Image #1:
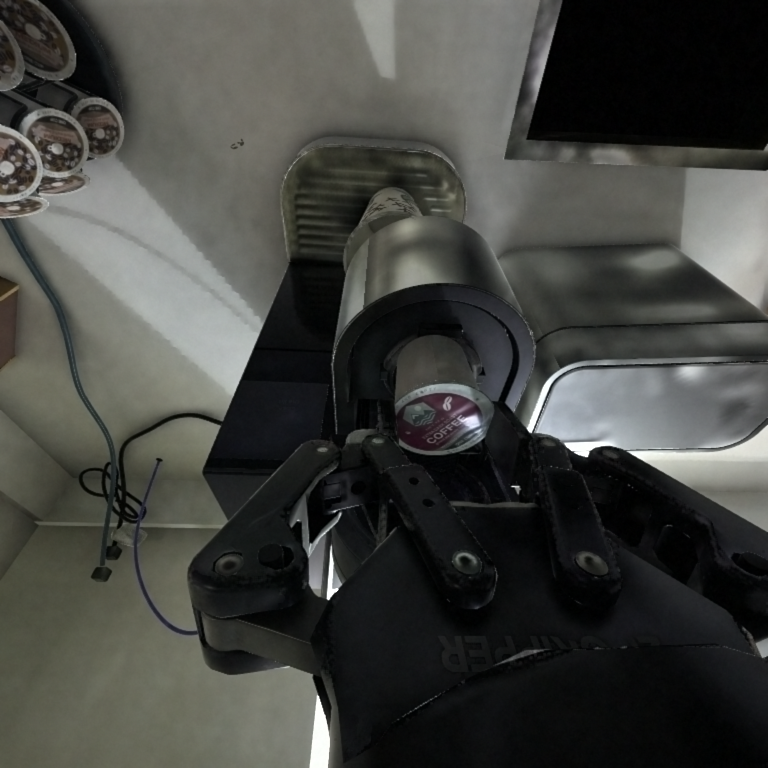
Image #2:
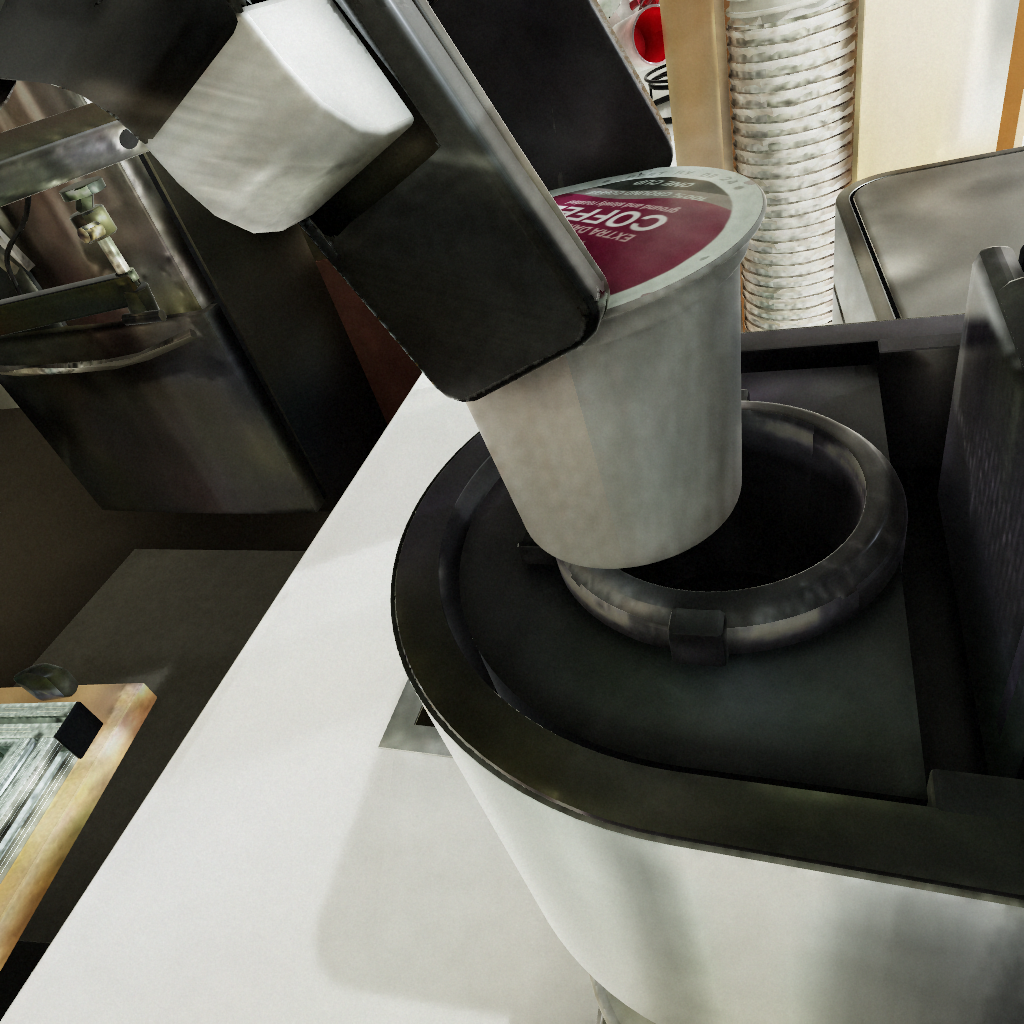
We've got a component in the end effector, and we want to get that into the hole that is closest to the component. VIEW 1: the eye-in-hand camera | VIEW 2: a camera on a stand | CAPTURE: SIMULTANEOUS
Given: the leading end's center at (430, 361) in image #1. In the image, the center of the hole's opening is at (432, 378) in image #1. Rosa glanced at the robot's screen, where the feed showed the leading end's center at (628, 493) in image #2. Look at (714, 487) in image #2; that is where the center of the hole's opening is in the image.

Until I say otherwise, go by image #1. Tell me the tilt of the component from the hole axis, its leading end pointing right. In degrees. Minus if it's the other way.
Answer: -1
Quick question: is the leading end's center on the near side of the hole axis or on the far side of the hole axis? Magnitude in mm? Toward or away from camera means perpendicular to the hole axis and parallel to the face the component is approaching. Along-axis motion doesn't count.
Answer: 14.1 mm to the near side
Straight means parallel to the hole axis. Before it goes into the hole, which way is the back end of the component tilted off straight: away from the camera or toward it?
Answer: The back end is tilted 2° toward the camera.
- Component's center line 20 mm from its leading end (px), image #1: (434, 386)
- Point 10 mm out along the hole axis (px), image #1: (434, 390)
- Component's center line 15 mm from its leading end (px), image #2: (611, 421)
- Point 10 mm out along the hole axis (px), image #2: (709, 440)
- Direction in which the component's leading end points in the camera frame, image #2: [0.28, 0.75, 0.60]
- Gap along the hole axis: 1.5 mm
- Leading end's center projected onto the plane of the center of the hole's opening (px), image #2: (630, 500)
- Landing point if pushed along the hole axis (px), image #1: (430, 360)
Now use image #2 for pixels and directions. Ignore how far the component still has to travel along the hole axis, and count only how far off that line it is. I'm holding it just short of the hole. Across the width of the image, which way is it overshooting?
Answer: To the left.
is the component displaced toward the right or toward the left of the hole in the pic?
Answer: toward the left
